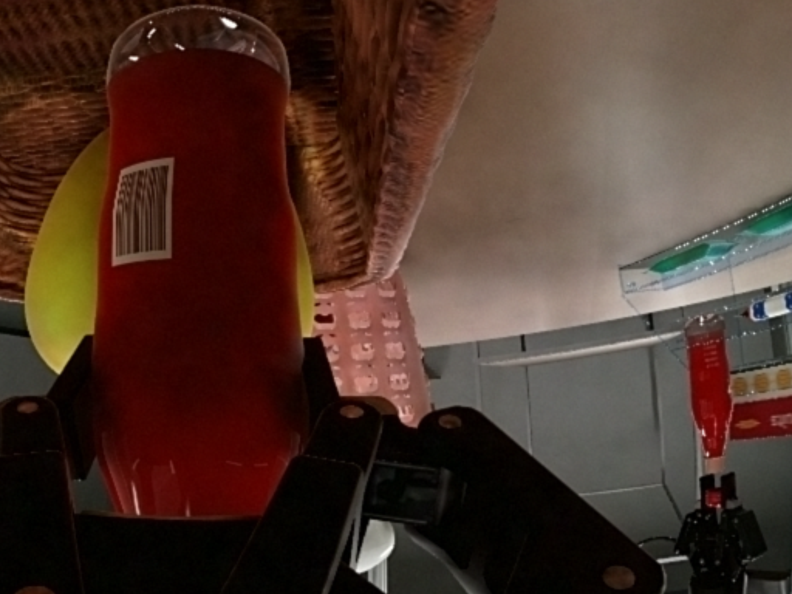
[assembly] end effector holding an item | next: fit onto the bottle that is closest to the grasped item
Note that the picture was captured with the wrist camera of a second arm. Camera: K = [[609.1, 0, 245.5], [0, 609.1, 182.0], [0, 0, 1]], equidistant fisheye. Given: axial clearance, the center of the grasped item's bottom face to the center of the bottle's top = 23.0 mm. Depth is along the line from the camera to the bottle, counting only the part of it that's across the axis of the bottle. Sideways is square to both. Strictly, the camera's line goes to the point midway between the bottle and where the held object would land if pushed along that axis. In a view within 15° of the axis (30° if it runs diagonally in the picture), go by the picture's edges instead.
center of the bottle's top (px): [715, 471]
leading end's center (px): [717, 489]
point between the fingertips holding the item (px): [716, 475]
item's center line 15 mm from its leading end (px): [717, 501]
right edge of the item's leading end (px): [728, 487]
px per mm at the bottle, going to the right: 0.8
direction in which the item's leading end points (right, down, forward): [0.02, -0.92, 0.38]
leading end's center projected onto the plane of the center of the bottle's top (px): [717, 470]
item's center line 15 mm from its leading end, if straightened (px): [717, 501]
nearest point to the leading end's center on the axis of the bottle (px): [715, 490]

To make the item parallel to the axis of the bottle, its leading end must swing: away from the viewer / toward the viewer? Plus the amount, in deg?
toward, 3°

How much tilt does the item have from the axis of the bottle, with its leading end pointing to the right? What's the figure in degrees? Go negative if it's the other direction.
0
